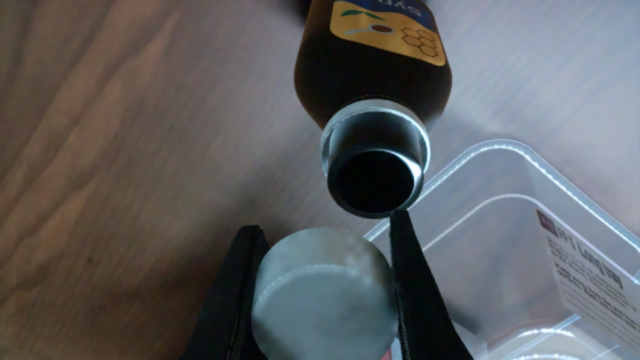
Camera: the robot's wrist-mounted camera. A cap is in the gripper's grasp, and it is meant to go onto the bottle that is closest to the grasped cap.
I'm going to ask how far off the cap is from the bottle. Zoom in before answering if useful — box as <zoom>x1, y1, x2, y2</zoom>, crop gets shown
<zoom>160, 50, 470, 360</zoom>
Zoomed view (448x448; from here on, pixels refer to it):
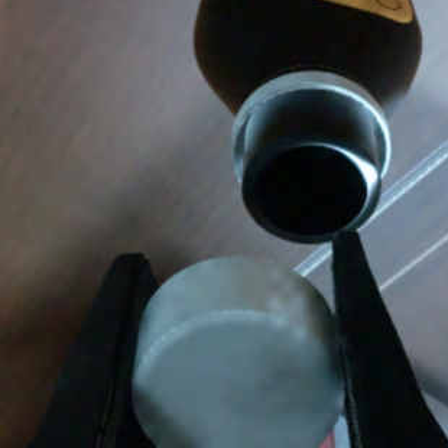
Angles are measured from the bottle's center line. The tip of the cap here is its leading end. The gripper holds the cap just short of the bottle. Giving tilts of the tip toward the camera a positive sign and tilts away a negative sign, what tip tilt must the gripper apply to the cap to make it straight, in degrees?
+10°
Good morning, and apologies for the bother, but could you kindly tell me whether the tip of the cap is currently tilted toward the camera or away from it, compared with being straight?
Away
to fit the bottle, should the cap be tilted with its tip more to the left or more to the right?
right
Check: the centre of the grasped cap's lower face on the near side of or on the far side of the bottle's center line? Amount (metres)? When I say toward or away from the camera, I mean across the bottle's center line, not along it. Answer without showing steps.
Far side, 0.0077 m
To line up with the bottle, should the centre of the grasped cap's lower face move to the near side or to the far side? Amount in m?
Near side, 0.0077 m
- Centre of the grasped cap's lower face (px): (237, 341)
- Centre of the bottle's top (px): (310, 192)
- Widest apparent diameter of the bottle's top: 141 px
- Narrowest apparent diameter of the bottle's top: 113 px
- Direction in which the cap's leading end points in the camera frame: [0.01, -0.43, 0.90]
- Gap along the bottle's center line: 0.0291 m
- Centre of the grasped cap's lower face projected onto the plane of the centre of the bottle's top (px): (246, 225)
